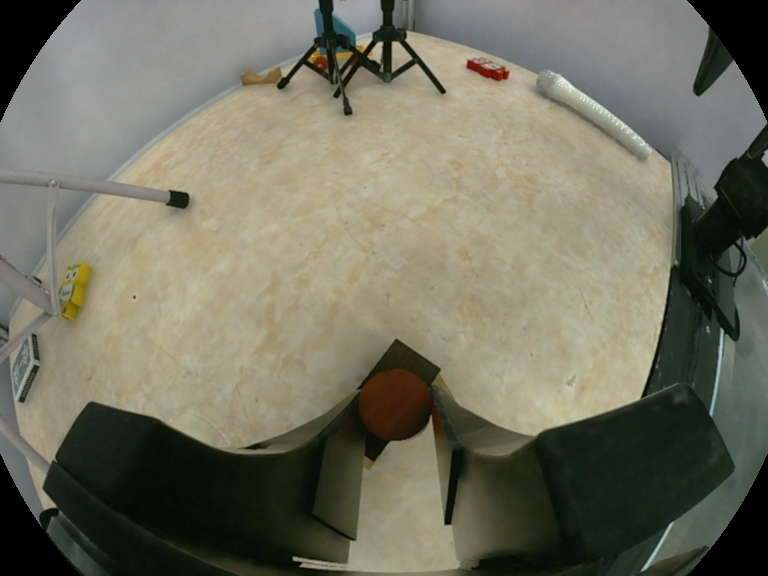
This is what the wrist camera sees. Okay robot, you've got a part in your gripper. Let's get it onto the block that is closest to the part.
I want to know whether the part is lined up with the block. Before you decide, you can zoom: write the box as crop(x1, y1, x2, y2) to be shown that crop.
crop(250, 280, 530, 560)
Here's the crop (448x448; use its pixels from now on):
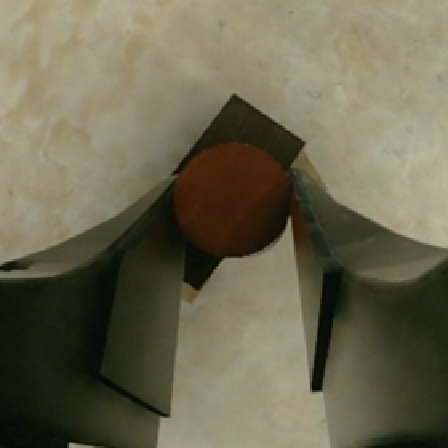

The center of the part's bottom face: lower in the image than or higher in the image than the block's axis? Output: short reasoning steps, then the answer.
Lower end at (240,212), block at (216,190)
Gap along the axis ≈ 4.1 mm
Pushed straight on, it lands at (240,212)
Its miss has a component of 21.8 px toward the bottom of the picture
Scale that way ≈ 3.07 px/mm
Offset = 21.8 / 3.07 = 7.1 mm
Answer: Lower

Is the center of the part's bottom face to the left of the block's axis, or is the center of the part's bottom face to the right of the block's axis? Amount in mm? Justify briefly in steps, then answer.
Lower end at (240,212), block at (216,190)
Gap along the axis ≈ 4.1 mm
Pushed straight on, it lands at (240,212)
Its miss has a component of 23.4 px right
Scale that way ≈ 3.16 px/mm
Offset = 23.4 / 3.16 = 7.4 mm
Answer: 7.4 mm right

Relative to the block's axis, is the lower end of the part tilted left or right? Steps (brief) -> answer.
Lower end at (240,212)
20 mm back along its center line: (234,204)
If it were straight, that would be at (244,211)
The difference has a component of 9.4 px left
At about 3.77 px/mm, that's 9.4 / 3.77 = 2.5 mm
Its top leans asin(2.5 / 20) = 7° that way, so its lower end points right
Answer: Right

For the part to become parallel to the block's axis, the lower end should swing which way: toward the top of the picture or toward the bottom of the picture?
Up

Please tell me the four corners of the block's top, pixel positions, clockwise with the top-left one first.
(233,91), (308,142), (197,292), (121,235)

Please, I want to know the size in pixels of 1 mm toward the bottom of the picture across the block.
3.1

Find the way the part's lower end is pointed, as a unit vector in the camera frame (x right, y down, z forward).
[0.13, 0.52, 0.85]
